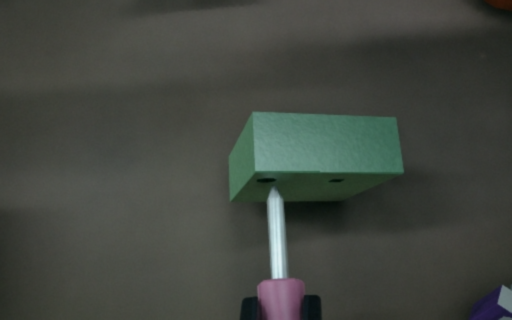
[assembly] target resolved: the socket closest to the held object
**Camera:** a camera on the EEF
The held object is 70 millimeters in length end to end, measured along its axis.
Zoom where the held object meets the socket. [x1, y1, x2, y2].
[230, 140, 330, 240]
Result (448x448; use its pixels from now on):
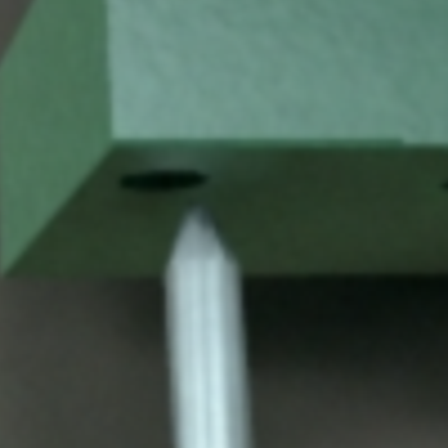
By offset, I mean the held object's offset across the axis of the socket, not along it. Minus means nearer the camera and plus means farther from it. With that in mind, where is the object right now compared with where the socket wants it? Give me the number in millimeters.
+5.5 mm
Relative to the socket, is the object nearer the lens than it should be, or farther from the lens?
Farther
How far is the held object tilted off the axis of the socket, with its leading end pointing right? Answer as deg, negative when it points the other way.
0
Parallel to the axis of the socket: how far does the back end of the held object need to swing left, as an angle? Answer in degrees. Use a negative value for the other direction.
0
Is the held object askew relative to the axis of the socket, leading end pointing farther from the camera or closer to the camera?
Farther
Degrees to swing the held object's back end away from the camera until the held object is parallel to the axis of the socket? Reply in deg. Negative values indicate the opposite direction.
10
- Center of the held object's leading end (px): (197, 206)
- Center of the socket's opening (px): (162, 180)
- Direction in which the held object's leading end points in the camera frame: [-0.04, -0.90, 0.42]
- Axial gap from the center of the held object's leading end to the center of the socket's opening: 0.0016 m
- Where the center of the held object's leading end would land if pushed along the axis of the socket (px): (196, 190)
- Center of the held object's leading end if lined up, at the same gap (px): (163, 196)
